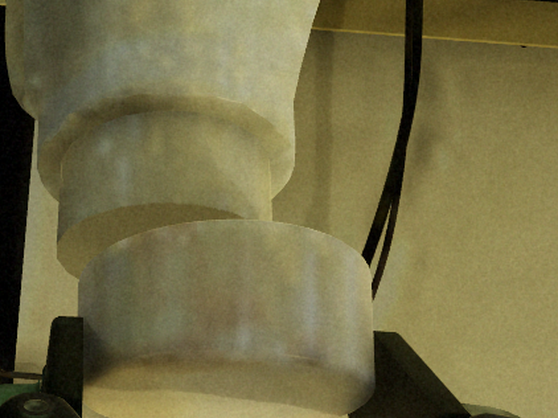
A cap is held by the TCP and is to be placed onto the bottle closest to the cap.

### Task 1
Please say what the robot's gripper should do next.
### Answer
Move the cap 13 mm left and 25 mm to the far side. Then guide it straight on.
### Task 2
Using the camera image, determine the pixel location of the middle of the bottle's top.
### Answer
[163, 256]
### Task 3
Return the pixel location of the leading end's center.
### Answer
[219, 284]
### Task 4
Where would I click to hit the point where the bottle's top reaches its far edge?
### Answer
[166, 298]
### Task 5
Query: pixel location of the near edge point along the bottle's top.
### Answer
[159, 202]
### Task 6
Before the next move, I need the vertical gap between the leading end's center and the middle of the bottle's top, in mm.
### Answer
19 mm
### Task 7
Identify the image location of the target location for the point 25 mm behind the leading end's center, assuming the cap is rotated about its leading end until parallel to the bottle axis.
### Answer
[221, 394]
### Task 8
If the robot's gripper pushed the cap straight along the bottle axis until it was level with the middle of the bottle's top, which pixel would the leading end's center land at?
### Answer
[218, 207]
